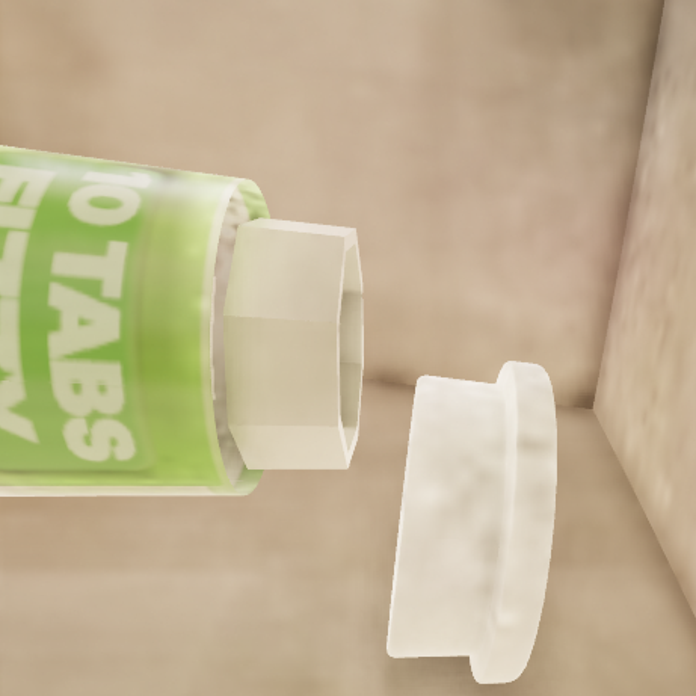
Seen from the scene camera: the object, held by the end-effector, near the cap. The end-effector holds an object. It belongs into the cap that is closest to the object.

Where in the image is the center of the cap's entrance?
(404, 512)
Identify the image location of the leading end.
(352, 347)
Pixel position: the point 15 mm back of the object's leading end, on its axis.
(164, 337)
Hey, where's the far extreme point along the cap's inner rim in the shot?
(403, 501)
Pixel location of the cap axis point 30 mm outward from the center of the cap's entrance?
(18, 498)
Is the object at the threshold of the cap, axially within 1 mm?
No
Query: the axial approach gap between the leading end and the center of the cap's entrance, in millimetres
6.1
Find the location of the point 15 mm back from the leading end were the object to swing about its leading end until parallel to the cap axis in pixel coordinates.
(163, 324)
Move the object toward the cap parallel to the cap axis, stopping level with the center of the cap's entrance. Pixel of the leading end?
(420, 355)
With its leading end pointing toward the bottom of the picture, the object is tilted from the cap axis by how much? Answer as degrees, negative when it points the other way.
-4
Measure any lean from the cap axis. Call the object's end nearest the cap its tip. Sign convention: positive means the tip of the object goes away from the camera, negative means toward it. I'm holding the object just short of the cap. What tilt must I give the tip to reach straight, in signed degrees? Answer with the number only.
2
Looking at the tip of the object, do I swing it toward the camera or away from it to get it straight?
Away
